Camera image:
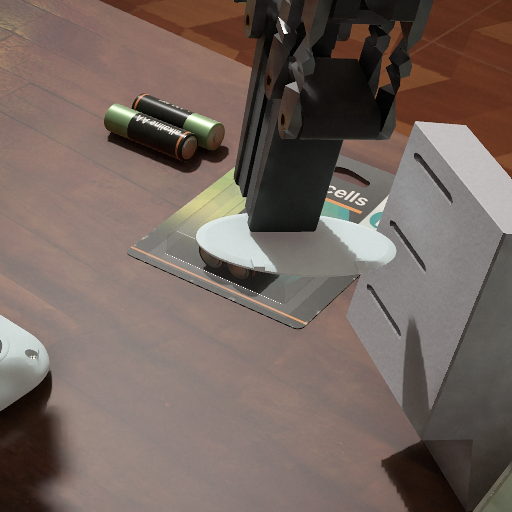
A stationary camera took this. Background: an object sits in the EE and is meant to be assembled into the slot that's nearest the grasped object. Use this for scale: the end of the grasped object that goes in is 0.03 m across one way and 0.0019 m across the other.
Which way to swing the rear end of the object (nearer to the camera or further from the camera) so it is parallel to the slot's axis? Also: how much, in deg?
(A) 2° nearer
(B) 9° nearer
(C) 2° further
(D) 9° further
B
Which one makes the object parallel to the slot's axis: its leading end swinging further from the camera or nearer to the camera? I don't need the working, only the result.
Further
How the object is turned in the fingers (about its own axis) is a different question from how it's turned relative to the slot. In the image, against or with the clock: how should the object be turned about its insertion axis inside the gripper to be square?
with the clock
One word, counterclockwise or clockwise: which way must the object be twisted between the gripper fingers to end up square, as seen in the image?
clockwise
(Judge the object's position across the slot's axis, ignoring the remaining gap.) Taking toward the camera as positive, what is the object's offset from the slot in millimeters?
2 mm
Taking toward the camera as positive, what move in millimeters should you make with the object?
-2 mm
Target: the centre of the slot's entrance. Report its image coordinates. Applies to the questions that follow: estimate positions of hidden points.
(407,245)
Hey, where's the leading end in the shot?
(394,246)
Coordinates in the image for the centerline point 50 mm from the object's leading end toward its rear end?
(252,241)
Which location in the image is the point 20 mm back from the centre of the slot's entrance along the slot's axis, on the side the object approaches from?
(355,243)
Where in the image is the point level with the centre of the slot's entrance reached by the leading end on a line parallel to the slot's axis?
(410,247)
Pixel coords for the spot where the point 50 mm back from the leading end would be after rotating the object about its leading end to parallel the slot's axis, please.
(259,241)
